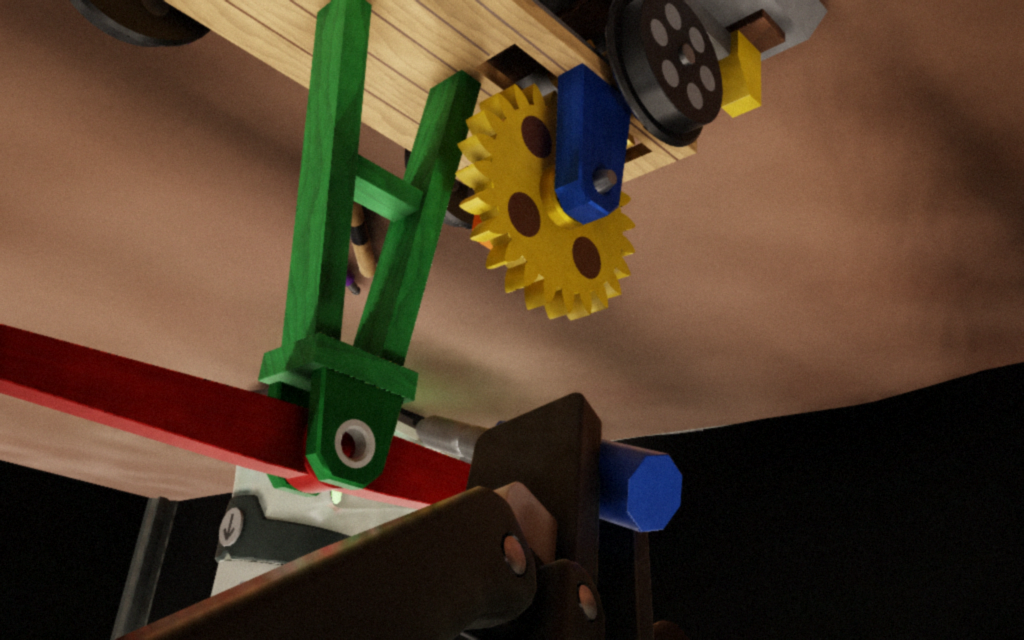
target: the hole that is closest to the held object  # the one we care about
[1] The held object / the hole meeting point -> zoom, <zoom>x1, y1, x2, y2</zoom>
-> <zoom>280, 330, 520, 570</zoom>
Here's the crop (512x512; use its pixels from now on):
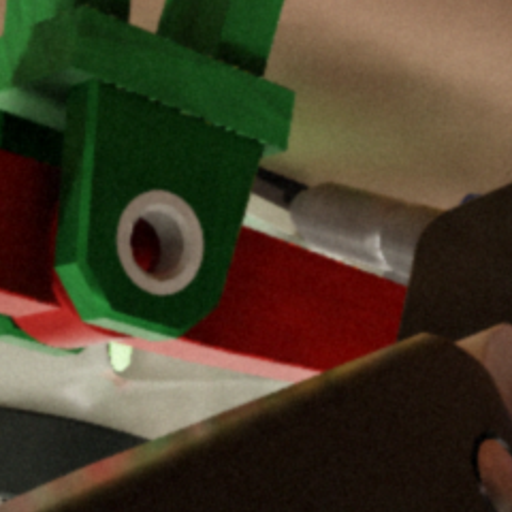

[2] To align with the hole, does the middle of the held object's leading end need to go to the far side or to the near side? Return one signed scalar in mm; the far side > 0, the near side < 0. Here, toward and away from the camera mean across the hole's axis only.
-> 2.3

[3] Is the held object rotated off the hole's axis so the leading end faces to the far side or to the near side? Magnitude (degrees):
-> far side, 12°

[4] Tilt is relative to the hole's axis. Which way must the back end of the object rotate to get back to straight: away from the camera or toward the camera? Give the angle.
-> Away from the camera, 12°

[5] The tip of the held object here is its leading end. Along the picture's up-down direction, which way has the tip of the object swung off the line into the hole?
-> Upward

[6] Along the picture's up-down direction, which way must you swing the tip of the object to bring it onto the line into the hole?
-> Downward
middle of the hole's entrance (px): (160, 242)
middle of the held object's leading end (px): (307, 210)
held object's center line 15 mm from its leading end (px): (385, 232)
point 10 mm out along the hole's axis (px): (212, 230)
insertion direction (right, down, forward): [-0.70, 0.22, 0.67]
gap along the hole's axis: 29.3 mm
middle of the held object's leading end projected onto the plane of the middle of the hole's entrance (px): (144, 247)
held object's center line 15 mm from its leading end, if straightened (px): (405, 189)
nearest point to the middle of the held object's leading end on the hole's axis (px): (324, 205)
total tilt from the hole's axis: 18°
